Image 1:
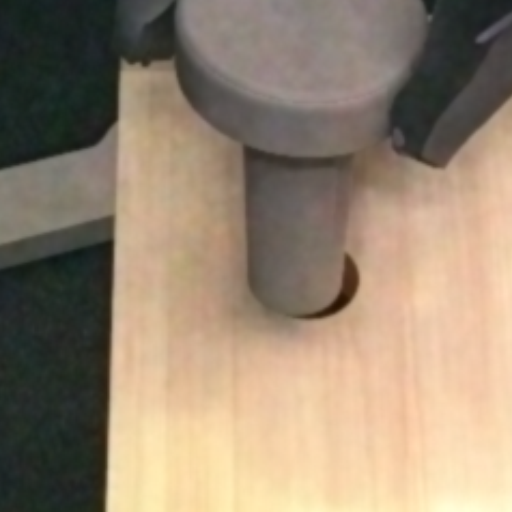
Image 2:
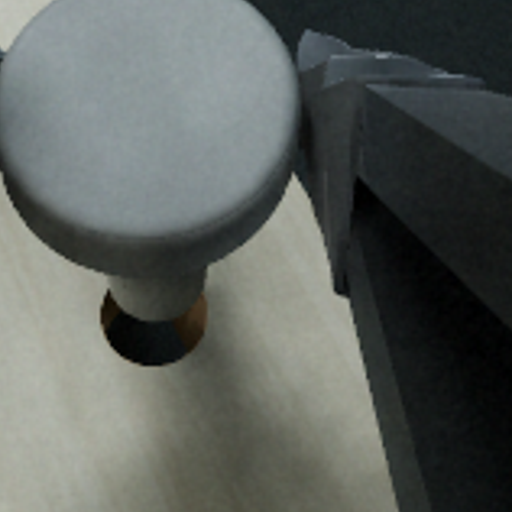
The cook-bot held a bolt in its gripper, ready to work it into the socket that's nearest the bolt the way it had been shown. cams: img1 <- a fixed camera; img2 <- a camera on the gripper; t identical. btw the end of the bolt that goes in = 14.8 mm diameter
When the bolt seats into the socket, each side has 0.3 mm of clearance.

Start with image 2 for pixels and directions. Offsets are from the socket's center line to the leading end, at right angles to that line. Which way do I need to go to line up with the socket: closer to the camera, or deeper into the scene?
Closer to the camera.
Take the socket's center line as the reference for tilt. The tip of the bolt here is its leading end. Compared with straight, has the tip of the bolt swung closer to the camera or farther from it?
farther
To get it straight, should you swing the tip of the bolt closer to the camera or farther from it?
closer
